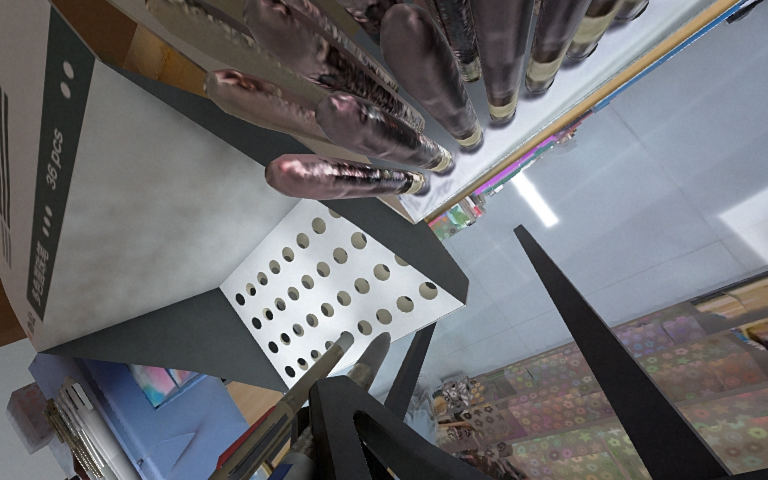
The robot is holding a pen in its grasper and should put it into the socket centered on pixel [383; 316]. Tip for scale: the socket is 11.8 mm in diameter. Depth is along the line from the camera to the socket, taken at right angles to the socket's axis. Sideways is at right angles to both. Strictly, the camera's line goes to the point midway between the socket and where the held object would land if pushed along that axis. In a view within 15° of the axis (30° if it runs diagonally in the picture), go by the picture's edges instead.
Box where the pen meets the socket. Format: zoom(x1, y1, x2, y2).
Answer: zoom(330, 300, 430, 400)
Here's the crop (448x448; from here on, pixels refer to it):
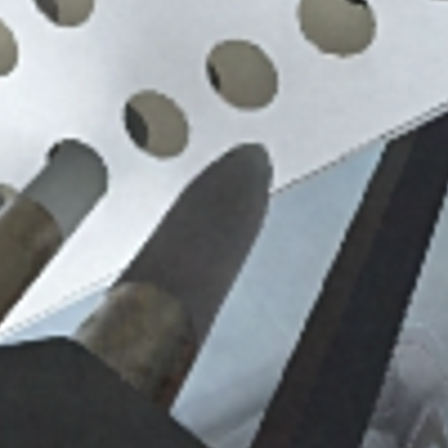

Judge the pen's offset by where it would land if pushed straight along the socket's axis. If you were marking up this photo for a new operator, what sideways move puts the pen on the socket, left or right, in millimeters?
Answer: Left, 8.2 mm

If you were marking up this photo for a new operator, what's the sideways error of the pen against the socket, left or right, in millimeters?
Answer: Right, 8.2 mm

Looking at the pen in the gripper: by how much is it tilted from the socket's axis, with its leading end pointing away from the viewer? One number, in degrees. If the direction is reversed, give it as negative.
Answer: +15

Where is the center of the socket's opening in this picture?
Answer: (241, 75)

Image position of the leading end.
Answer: (259, 151)

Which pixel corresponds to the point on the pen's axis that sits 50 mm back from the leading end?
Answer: (143, 337)

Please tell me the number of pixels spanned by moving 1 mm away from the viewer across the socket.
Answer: 5.5

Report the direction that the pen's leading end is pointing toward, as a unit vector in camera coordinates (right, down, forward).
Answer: [0.24, 0.00, 0.97]

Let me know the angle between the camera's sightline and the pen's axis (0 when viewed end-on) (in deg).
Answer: 24 degrees

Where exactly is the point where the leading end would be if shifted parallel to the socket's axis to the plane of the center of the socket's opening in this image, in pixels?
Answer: (286, 108)

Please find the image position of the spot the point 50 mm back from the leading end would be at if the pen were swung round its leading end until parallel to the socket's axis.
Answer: (83, 427)

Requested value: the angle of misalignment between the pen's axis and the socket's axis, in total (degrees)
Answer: 15 degrees
